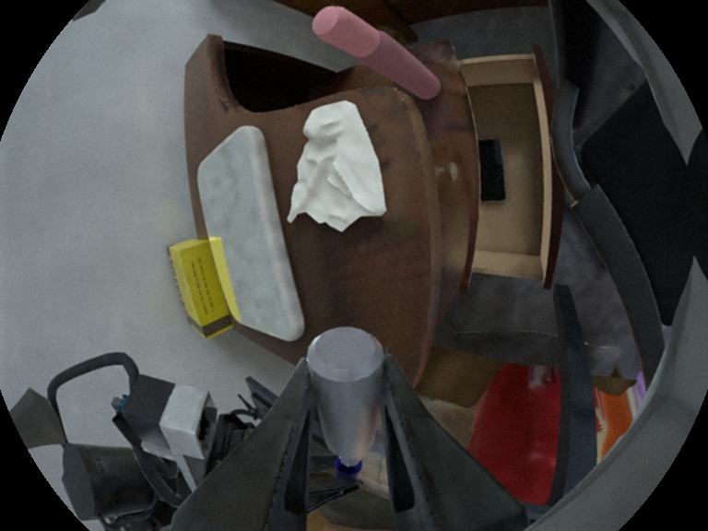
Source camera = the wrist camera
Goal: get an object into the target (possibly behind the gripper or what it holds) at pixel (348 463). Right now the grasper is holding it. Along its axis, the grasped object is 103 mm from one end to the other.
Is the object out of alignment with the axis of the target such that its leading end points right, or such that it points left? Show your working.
Leading end at (350, 457)
50 mm back along its center line: (347, 421)
If it were straight, that would be at (358, 415)
The difference has a component of 9.2 px left
At about 2.1 px/mm, that's 9.2 / 2.1 = 4.4 mm
Its tail end leans asin(4.4 / 50) = 5° that way, so its leading end points right
So: Right
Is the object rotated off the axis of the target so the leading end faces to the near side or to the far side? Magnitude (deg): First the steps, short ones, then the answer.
Leading end at (350, 457)
50 mm back along its center line: (347, 421)
If it were straight, that would be at (358, 415)
The difference has a component of 7.5 px to the near side
At about 1.65 px/mm, that's 7.5 / 1.65 = 4.5 mm
Its tail end leans asin(4.5 / 50) = 5° that way, so its leading end points to the far side
So: Far side, 5°
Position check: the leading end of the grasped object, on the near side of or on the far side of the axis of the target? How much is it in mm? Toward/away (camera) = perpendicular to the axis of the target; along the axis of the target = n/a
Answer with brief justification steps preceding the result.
Leading end at (350, 457), target at (348, 463)
Gap along the axis ≈ 10.2 mm
Pushed straight in, it lands at (349, 463)
Its miss has a component of 0.7 px to the far side
Scale that way ≈ 1.29 px/mm
Offset = 0.7 / 1.29 = 0.5 mm
So: Far side, 0.5 mm
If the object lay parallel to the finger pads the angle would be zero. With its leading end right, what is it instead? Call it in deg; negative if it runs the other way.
1
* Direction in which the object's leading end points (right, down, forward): [0.01, 0.89, 0.45]
